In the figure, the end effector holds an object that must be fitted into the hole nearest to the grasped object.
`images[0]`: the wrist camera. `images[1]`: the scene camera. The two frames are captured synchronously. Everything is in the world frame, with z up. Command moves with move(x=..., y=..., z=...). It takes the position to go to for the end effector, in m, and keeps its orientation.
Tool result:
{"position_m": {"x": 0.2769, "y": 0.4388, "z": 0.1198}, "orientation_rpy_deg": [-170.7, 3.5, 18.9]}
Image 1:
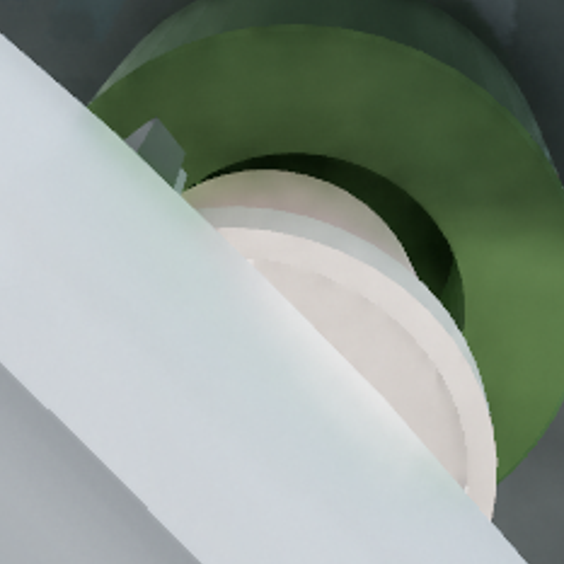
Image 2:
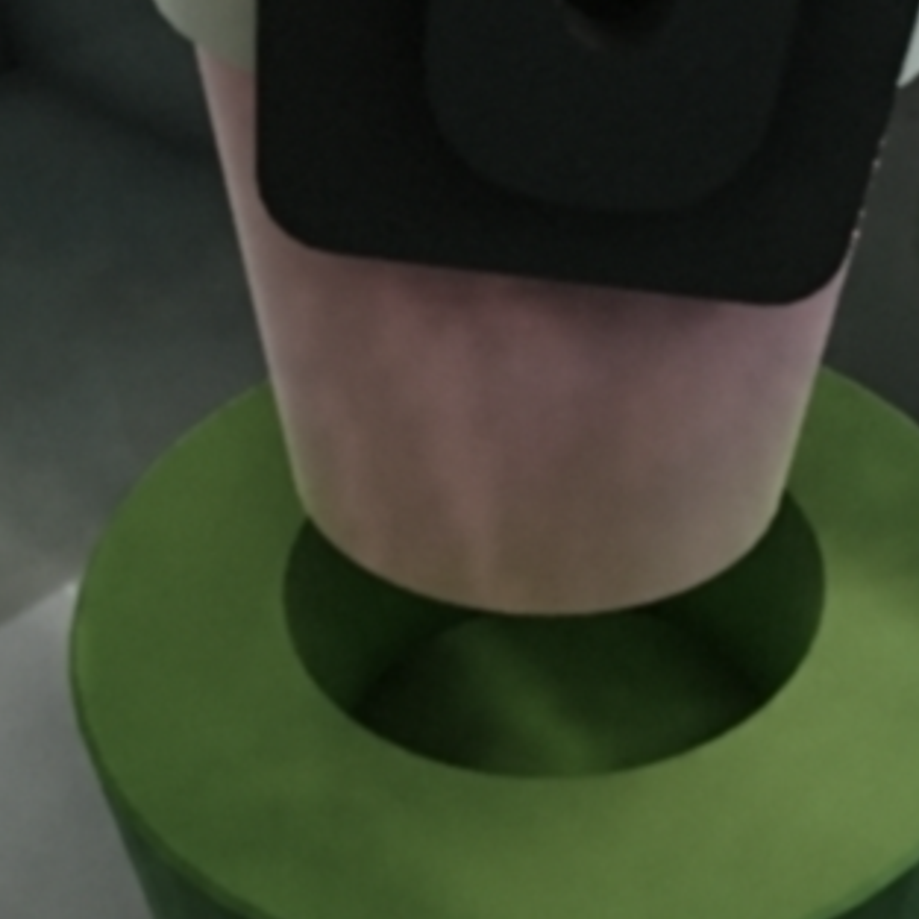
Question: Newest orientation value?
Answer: [-170.7, 3.5, 18.9]
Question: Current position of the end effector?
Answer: {"x": 0.2769, "y": 0.4388, "z": 0.1198}
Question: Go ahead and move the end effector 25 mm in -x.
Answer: move(x=0.2519, y=0.4388, z=0.1198)
